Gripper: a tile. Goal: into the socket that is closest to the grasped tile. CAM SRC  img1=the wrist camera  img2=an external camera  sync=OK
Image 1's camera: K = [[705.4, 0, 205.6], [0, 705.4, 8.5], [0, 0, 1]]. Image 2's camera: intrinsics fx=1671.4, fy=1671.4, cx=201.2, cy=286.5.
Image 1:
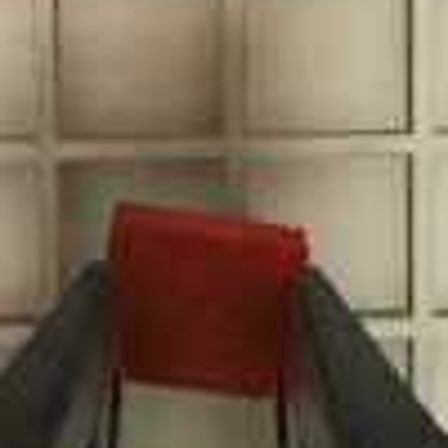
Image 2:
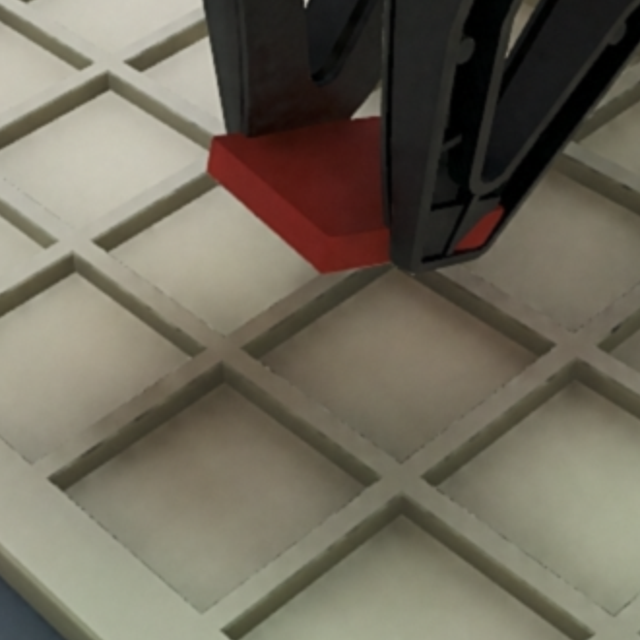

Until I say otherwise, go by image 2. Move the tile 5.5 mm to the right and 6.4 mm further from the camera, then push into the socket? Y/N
No. That move goes the wrong way. Tilt the tile's rear end 12 degrees to the left and 12 degrees nearer to the camera, pivoting on its leading end. Turn it 11 degrees anticlockwise, as seen from its rear end. Shift the tile 5.5 mm to the right and 6.4 mm nearer to the camera. Then slide it straight in.
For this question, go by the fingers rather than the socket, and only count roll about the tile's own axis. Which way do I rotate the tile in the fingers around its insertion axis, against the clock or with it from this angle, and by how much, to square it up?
Against the clock, 10°
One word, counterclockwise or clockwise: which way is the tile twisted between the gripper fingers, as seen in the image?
clockwise
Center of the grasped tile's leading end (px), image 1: (195, 290)
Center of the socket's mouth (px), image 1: (143, 241)
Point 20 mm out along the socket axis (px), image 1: (130, 298)
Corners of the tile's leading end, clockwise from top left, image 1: (115, 198), (306, 226), (267, 372), (91, 349)
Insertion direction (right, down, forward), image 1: [-0.01, -0.04, 1.00]
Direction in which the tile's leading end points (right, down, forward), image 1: [0.00, -0.33, 0.94]
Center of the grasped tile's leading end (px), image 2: (348, 208)
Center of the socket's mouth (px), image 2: (397, 346)
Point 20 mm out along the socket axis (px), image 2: (397, 217)
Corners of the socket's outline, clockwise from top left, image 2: (241, 348), (394, 246), (555, 345), (400, 462)
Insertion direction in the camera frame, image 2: [0.08, 0.75, 0.66]
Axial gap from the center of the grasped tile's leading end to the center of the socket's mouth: 16.3 mm
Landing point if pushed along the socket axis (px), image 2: (351, 311)
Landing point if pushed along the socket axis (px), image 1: (196, 244)
